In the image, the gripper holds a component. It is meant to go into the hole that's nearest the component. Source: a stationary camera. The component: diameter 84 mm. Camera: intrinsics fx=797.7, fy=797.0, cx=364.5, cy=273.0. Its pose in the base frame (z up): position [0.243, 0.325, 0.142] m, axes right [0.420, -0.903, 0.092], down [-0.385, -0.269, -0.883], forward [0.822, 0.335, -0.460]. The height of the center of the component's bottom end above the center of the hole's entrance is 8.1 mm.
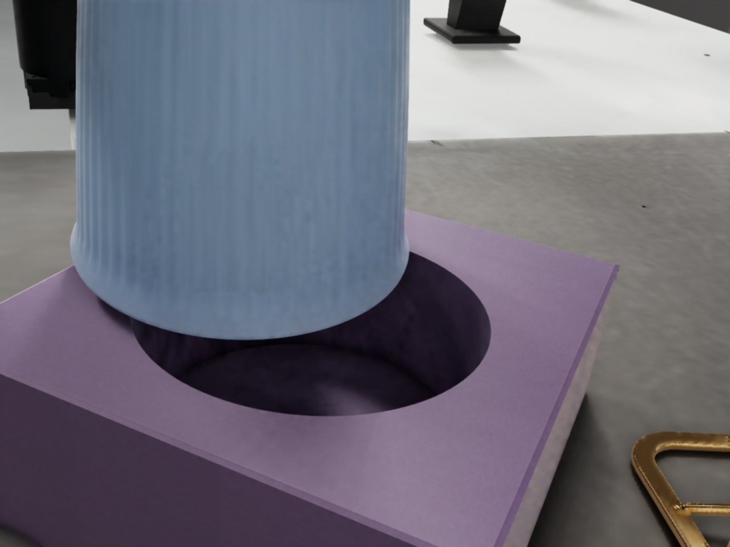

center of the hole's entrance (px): [314, 305]
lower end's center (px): [245, 238]
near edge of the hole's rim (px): [318, 416]
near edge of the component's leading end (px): [233, 342]
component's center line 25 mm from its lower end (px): [246, 148]
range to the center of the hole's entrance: 19.3 cm
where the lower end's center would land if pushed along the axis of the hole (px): [244, 266]

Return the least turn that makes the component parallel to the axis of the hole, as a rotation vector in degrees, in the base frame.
[-3, 6, 0]

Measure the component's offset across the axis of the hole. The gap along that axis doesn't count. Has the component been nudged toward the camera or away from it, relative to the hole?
Away from it

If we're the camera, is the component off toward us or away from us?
away from us

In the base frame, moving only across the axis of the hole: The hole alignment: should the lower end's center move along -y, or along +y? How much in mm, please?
24.8 mm -y

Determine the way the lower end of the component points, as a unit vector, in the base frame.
[0.10, 0.05, -0.99]

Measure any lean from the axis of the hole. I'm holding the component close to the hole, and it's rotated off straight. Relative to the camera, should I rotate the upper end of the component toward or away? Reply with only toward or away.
away

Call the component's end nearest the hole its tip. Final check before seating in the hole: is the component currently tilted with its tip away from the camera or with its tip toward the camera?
It is tilted with its tip 6° away from the camera.

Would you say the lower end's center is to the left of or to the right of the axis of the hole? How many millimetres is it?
17.9 mm left
